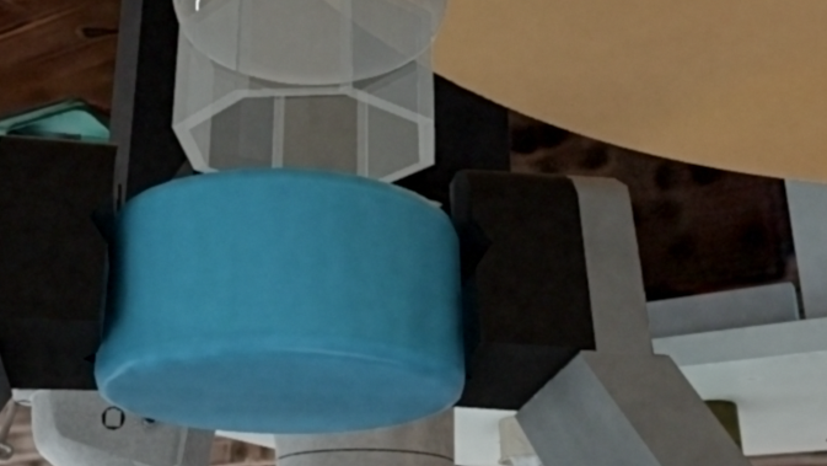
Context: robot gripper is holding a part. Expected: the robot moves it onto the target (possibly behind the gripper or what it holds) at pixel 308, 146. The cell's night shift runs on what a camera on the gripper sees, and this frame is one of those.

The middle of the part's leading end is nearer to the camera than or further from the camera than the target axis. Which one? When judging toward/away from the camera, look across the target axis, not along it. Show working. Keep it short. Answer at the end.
Leading end at (284, 234), target at (308, 146)
Gap along the axis ≈ 9.9 mm
Pushed straight on, it lands at (287, 134)
Its miss has a component of 11.1 px nearer to the camera
Scale that way ≈ 4.44 px/mm
Offset = 11.1 / 4.44 = 2.5 mm
Answer: nearer
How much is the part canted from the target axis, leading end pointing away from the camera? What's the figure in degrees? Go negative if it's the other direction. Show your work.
If it were straight, the part would be seen about 70° from end-on
It's seen about 69° from end-on
Its tail end leans 70 - 69 = 1° nearer to the camera, so its leading end points further from the camera
Answer: +1
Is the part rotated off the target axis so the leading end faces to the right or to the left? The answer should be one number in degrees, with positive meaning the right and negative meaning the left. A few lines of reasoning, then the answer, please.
Leading end at (284, 234)
10 mm back along its center line: (282, 343)
If it were straight, that would be at (281, 344)
The difference has a component of 0.8 px to the right
At about 11.65 px/mm, that's 0.8 / 11.65 = 0.1 mm
Its tail end leans asin(0.1 / 10) = 1° that way, so its leading end points to the left
Answer: -1
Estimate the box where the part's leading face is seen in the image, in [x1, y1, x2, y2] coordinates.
[109, 160, 457, 290]
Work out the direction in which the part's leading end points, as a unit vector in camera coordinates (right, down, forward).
[0.00, -0.92, 0.39]
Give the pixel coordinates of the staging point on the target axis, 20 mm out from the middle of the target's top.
(303, 353)
